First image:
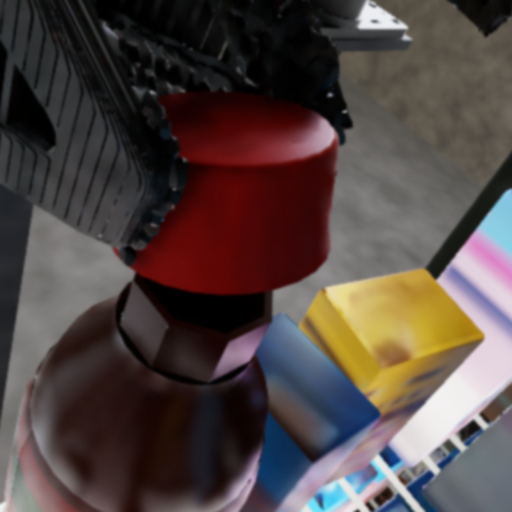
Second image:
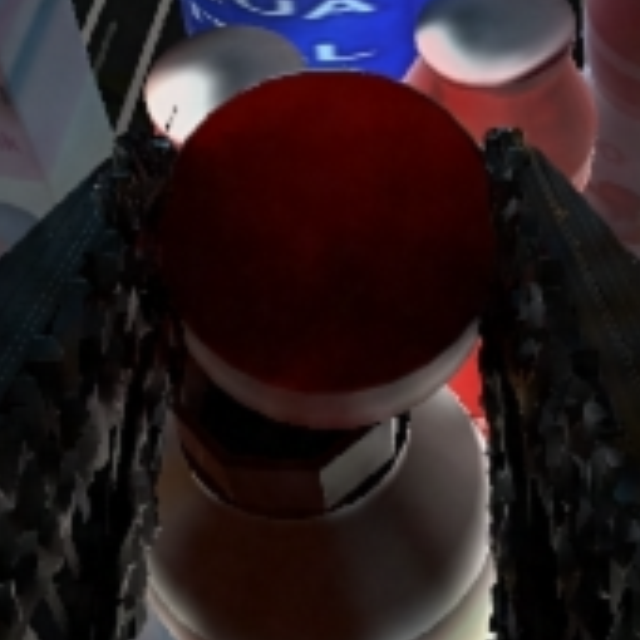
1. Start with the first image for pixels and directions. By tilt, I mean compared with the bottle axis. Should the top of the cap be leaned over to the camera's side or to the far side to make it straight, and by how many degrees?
To the camera's side, 7 degrees.
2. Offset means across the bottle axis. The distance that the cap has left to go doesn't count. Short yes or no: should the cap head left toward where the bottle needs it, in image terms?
No
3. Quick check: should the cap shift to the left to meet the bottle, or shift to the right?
It should shift to the right.
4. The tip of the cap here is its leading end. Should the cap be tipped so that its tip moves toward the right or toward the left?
Its tip should move toward the left.
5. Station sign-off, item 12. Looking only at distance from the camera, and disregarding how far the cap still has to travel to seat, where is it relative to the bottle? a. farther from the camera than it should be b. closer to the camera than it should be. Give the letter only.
b
